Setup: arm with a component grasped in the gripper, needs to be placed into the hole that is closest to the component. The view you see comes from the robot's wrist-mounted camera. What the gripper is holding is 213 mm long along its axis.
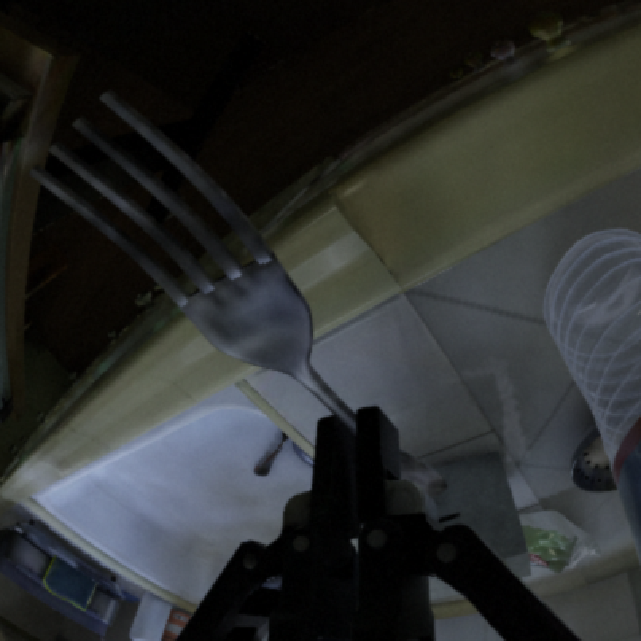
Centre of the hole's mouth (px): x=438, y=520
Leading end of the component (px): x=434, y=496
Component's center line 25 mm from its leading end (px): x=420, y=483
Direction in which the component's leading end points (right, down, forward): [0.42, 0.61, 0.67]
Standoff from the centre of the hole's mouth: 28 mm
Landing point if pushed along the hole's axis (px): x=446, y=519
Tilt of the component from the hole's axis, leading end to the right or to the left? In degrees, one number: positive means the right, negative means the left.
+7.9
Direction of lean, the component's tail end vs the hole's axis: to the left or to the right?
Left
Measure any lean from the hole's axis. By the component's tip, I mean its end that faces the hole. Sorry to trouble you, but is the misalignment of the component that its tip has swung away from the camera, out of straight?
Yes
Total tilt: 15.3°
